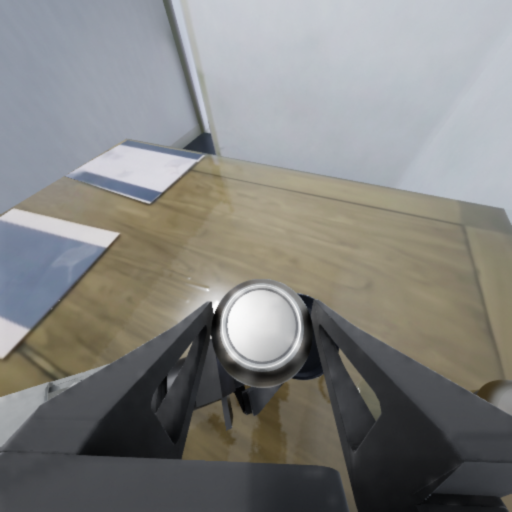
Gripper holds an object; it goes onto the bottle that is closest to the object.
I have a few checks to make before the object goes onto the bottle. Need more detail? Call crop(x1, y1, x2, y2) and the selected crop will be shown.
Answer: crop(120, 220, 380, 480)
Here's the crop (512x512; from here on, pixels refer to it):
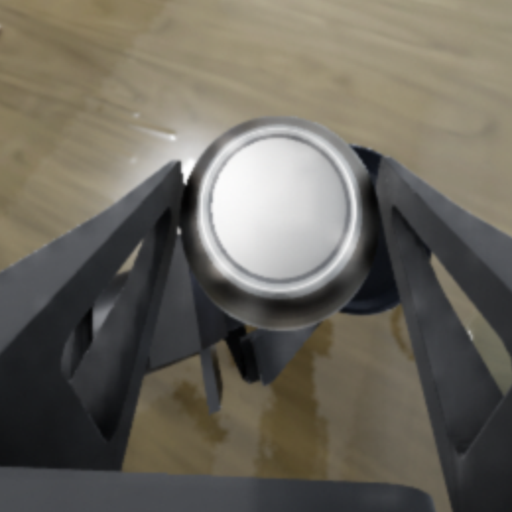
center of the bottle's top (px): (350, 218)
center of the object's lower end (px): (278, 209)
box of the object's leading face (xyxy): [182, 122, 377, 329]
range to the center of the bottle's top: 14.2 cm
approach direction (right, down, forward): [0.06, 0.54, 0.84]
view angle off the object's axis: 12 degrees
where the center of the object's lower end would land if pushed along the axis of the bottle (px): (280, 219)

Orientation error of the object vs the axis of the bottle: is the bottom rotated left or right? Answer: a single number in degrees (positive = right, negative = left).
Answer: -1

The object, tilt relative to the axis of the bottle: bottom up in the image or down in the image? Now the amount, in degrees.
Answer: 1 degree down
